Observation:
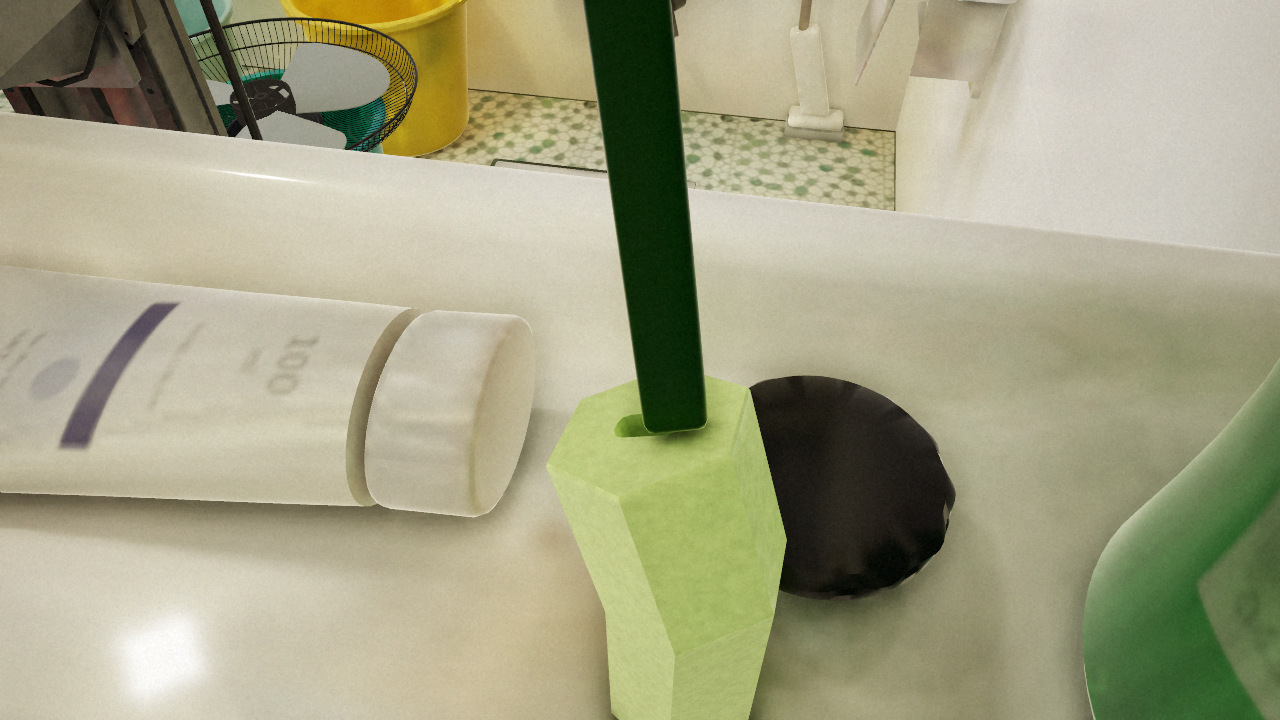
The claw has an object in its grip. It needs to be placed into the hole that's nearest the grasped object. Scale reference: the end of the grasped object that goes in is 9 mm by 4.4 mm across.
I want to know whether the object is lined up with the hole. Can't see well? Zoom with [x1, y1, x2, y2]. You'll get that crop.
[480, 140, 810, 470]
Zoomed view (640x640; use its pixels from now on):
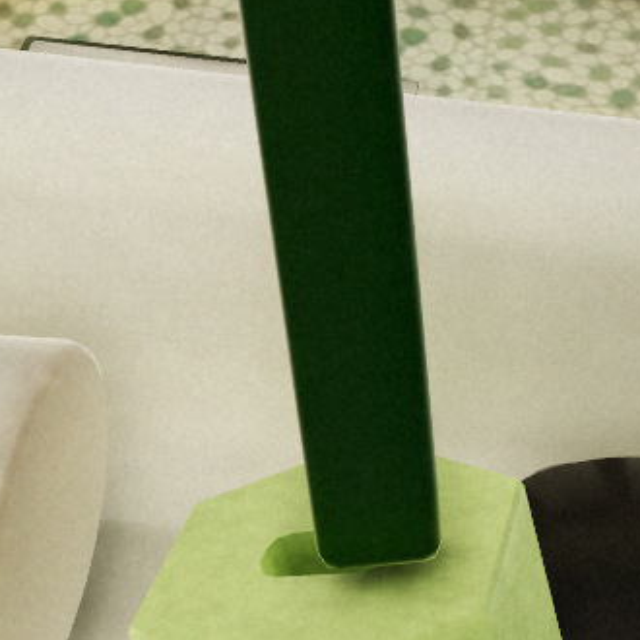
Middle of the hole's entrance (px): (326, 552)
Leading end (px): (380, 554)
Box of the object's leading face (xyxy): [318, 532, 443, 577]
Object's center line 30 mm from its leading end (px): (336, 173)
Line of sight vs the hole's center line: 57°
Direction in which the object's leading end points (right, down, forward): [0.11, 0.83, 0.55]
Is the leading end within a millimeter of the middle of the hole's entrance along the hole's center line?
Yes
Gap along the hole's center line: 0.9 mm
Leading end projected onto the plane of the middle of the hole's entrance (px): (383, 564)
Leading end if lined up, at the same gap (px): (323, 542)
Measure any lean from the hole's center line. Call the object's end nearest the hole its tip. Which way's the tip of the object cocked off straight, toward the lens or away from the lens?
Away
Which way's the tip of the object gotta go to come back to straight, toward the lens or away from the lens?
Toward
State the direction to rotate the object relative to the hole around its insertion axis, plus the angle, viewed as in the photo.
clockwise, 15°
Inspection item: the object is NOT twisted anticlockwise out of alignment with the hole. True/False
False
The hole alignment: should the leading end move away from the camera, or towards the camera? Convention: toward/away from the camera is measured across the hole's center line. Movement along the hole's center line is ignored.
Away
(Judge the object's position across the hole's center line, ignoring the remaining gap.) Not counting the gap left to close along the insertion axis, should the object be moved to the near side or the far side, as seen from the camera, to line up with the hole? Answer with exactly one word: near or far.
far
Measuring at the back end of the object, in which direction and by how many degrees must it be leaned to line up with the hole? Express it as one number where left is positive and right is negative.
+8°
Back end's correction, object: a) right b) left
b
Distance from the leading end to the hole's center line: 5.3 mm
